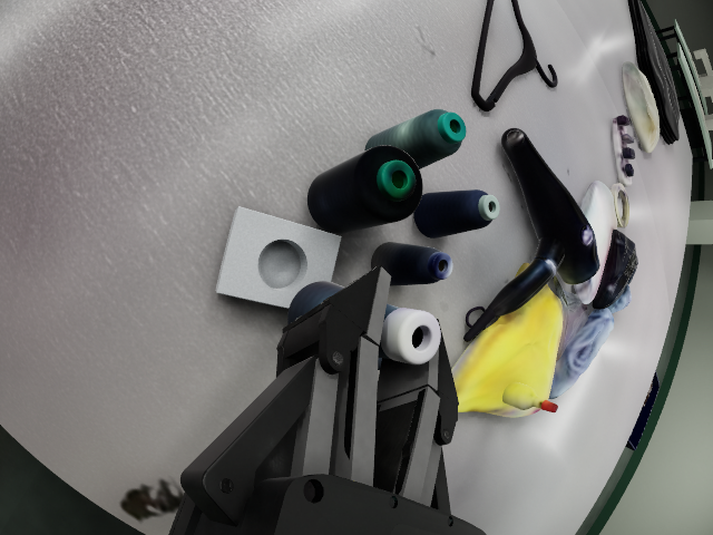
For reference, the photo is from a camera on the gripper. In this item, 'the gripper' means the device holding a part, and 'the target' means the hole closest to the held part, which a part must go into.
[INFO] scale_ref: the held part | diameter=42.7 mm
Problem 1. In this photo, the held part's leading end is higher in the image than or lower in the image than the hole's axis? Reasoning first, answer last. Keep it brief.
Leading end at (321, 317), hole at (283, 264)
Gap along the axis ≈ 102.6 mm
Pushed straight in, it lands at (279, 298)
Its miss has a component of 33.1 px toward the bottom of the picture
Scale that way ≈ 1.17 px/mm
Offset = 33.1 / 1.17 = 28.3 mm
=> lower

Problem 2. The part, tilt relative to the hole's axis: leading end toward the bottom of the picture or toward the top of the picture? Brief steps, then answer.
Leading end at (321, 317)
50 mm back along its center line: (364, 327)
If it were straight, that would be at (359, 335)
The difference has a component of 7.9 px toward the top of the picture
At about 2.15 px/mm, that's 7.9 / 2.15 = 3.7 mm
Its tail end leans asin(3.7 / 50) = 4° that way, so its leading end points toward the bottom of the picture
=> down

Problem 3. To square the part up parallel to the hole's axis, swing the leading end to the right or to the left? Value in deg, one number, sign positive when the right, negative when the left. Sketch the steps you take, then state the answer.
Leading end at (321, 317)
50 mm back along its center line: (364, 327)
If it were straight, that would be at (359, 335)
The difference has a component of 5.0 px to the right
At about 1.98 px/mm, that's 5.0 / 1.98 = 2.5 mm
Its tail end leans asin(2.5 / 50) = 3° that way, so its leading end points to the left
=> +3

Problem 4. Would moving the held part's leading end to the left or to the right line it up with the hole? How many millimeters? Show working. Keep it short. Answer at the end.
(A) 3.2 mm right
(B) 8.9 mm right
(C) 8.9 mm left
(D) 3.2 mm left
Leading end at (321, 317), hole at (283, 264)
Gap along the axis ≈ 102.6 mm
Pushed straight in, it lands at (279, 298)
Its miss has a component of 3.6 px to the left
Scale that way ≈ 1.13 px/mm
Offset = 3.6 / 1.13 = 3.2 mm
=> A
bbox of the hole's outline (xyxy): [257, 239, 307, 290]
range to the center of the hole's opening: 29.9 cm
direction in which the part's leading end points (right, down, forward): [-0.48, 0.04, 0.87]
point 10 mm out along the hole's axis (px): (285, 265)
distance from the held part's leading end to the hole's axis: 28.5 mm
